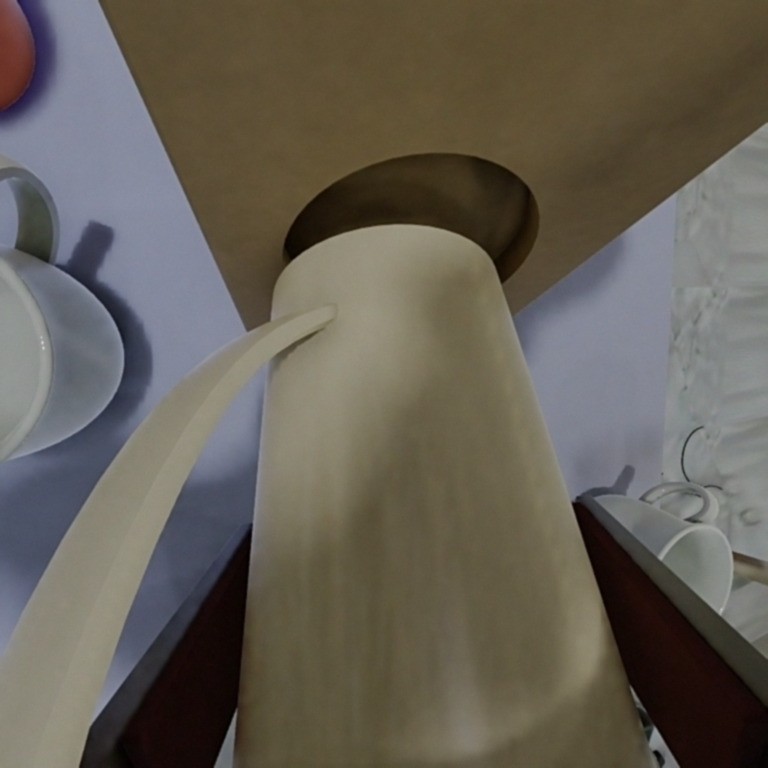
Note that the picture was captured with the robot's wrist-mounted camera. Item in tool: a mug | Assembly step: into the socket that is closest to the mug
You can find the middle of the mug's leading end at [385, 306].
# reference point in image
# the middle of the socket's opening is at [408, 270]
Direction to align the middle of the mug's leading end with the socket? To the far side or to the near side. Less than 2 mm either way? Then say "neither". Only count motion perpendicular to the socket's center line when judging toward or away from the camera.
Near side

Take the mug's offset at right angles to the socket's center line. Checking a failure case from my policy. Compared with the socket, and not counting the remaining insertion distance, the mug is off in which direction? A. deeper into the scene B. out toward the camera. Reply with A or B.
A

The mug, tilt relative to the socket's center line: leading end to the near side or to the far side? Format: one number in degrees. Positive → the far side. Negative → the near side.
+2

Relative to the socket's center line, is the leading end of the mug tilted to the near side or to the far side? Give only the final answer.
Far side

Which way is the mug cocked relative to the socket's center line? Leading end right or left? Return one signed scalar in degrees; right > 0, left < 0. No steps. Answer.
+1

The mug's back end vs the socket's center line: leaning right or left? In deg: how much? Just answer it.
Left, 1°
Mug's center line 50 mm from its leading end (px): [403, 467]
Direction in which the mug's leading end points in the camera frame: [-0.10, -0.95, 0.29]
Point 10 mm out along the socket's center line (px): [412, 300]
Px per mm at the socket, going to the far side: 2.0
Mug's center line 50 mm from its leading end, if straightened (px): [405, 467]
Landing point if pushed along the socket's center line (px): [383, 290]
